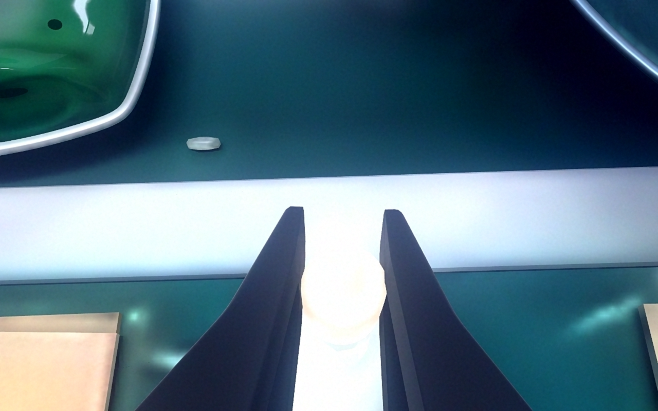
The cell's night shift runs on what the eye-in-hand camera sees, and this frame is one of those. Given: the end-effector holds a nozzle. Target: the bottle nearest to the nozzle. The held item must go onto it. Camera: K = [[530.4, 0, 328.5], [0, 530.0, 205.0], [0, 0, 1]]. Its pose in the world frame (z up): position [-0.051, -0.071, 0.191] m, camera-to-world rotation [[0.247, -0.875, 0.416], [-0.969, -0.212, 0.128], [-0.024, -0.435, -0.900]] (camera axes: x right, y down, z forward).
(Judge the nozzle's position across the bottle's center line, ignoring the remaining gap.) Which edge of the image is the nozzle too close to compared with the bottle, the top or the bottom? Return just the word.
top
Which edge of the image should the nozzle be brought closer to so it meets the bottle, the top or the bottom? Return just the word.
bottom
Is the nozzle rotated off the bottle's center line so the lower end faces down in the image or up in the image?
up
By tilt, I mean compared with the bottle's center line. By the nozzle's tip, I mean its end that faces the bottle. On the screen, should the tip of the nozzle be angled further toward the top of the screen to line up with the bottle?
No
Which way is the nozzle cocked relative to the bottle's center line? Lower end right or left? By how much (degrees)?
0 degrees
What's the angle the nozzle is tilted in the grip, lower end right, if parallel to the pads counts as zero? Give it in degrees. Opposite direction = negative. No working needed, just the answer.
1
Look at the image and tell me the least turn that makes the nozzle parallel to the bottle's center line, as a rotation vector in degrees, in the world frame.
[-1, 2, 0]
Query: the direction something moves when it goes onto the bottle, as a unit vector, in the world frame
[0.00, 0.00, -1.00]
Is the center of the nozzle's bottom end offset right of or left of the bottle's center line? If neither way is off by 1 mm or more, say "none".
none
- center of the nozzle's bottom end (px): (341, 305)
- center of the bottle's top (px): (341, 329)
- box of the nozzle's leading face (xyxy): [302, 267, 380, 344]
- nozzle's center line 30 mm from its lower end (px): (341, 265)
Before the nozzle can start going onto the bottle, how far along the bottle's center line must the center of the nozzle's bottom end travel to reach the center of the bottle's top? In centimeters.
Hard to tell when looking along the axis: roughly 0.3 to 1.7 cm. A look from the side would settle it.
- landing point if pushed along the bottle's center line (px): (341, 313)
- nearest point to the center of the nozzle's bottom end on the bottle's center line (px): (341, 321)
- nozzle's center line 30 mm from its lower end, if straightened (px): (341, 258)
